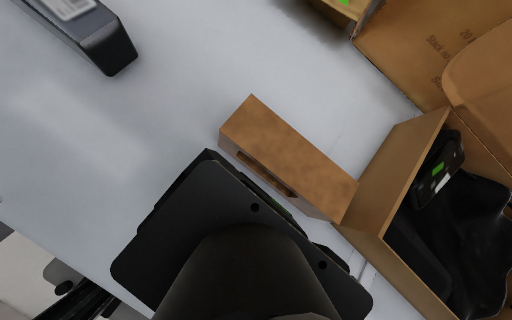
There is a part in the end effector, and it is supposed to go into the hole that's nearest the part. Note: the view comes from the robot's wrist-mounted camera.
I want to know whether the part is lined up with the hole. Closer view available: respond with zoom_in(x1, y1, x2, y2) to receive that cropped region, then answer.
zoom_in(200, 120, 330, 250)
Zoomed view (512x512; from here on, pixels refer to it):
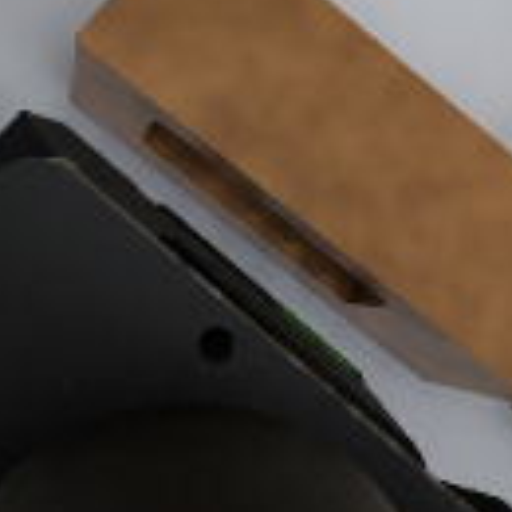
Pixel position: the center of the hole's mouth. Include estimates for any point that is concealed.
(259, 219)
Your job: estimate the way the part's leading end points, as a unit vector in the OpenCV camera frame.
[0.62, -0.73, 0.29]
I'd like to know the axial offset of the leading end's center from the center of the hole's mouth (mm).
15.4
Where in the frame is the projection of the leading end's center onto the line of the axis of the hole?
(226, 265)
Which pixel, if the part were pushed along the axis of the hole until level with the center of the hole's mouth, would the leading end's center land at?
(287, 242)
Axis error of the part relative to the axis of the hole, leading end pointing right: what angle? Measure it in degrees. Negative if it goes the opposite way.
3
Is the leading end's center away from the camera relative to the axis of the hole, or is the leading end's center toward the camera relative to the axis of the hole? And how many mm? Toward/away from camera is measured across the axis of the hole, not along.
Can't tell exactly from this view: somewhere between 1.0 mm away and 18.0 mm away. I'd look again from closer, or from another side.
